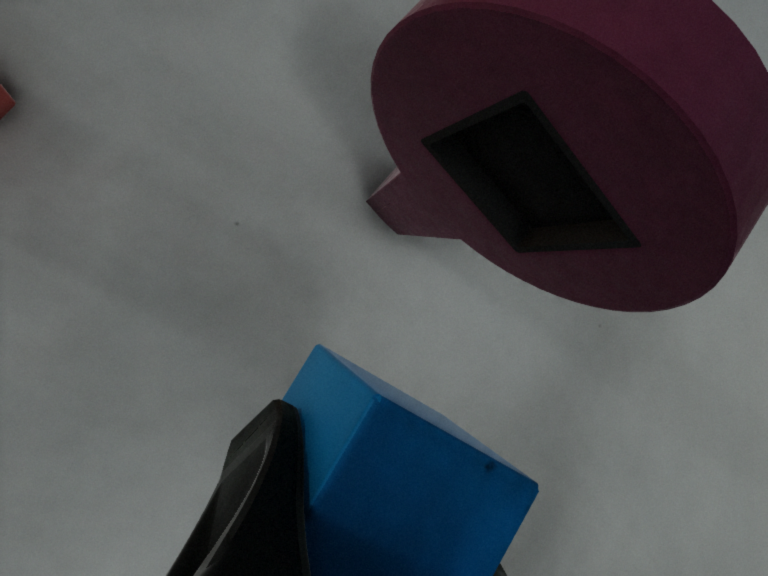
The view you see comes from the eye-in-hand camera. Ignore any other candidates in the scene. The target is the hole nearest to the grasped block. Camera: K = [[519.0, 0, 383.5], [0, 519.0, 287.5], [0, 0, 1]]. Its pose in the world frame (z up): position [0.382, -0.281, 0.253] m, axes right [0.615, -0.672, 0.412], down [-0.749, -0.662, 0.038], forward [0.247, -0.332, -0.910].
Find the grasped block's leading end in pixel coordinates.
[418, 407]
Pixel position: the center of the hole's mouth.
[520, 188]
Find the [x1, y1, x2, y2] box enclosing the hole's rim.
[428, 101, 629, 247]
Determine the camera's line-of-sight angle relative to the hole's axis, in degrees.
58
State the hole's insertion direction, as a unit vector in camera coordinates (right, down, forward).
[0.62, -0.75, 0.25]
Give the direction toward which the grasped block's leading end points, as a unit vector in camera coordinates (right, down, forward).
[0.52, -0.85, 0.10]
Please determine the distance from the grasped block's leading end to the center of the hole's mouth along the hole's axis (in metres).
0.0784
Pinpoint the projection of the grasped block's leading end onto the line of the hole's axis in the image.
[372, 377]
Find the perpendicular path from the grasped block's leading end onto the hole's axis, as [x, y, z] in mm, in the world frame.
[0.0, 6.4, -20.0]
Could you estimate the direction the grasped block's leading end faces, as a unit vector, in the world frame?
[0.98, 0.18, 0.09]
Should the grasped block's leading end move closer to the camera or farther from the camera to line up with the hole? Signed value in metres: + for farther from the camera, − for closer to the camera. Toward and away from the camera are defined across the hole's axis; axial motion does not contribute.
+0.0146
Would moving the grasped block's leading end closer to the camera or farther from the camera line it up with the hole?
farther
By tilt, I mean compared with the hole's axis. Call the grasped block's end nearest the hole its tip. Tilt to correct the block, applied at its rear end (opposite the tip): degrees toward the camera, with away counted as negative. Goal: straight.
10°
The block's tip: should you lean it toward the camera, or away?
away
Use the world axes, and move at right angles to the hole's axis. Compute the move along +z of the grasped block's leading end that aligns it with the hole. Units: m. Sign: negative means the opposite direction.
-0.0200
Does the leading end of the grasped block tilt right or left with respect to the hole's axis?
left
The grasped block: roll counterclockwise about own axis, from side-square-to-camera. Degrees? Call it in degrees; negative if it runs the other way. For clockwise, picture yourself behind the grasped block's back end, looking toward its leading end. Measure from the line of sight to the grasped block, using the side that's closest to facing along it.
-32
